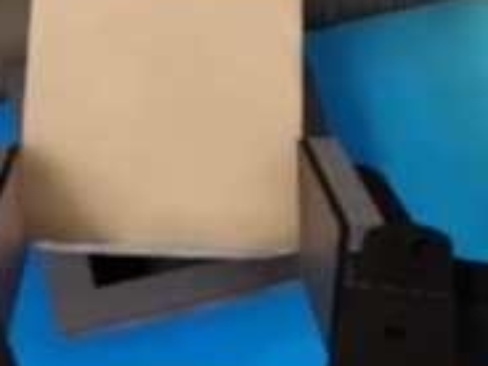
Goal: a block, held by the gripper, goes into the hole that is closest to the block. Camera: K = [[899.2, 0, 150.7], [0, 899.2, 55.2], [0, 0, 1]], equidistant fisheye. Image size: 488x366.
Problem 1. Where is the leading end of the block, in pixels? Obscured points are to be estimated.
(161, 148)
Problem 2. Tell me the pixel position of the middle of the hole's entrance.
(160, 183)
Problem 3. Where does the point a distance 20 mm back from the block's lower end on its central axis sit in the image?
(162, 133)
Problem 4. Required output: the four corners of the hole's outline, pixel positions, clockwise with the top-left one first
(57, 120), (224, 83), (268, 247), (93, 288)
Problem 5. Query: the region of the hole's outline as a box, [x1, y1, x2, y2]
[57, 83, 268, 288]
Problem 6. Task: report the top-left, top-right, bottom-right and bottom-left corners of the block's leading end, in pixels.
(61, 40), (269, 48), (266, 258), (49, 250)
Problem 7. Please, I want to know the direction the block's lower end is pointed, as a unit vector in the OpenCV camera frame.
[0.01, 0.25, 0.97]
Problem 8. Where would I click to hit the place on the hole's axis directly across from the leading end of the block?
(164, 132)
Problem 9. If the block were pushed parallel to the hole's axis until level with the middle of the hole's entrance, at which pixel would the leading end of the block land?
(159, 196)
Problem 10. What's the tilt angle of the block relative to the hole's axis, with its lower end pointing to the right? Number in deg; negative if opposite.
1
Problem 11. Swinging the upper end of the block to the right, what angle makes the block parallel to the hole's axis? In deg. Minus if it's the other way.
1
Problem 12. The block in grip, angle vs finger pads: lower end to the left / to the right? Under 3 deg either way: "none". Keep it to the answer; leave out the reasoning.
none
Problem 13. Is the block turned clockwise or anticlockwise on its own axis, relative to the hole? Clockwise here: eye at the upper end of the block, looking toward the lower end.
Clockwise
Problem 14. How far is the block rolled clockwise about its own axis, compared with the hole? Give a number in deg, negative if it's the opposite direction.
15
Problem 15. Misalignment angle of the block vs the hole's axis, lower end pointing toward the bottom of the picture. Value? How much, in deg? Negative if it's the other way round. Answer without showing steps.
-7
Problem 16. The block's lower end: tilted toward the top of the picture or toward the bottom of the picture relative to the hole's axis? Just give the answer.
Up
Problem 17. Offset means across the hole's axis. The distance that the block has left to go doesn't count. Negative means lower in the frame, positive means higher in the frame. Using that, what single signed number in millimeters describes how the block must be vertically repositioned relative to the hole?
+3.6 mm
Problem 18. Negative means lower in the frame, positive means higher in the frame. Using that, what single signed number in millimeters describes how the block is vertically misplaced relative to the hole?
-3.6 mm
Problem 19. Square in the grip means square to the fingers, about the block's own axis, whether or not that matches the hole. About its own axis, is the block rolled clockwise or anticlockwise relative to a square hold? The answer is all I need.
Clockwise
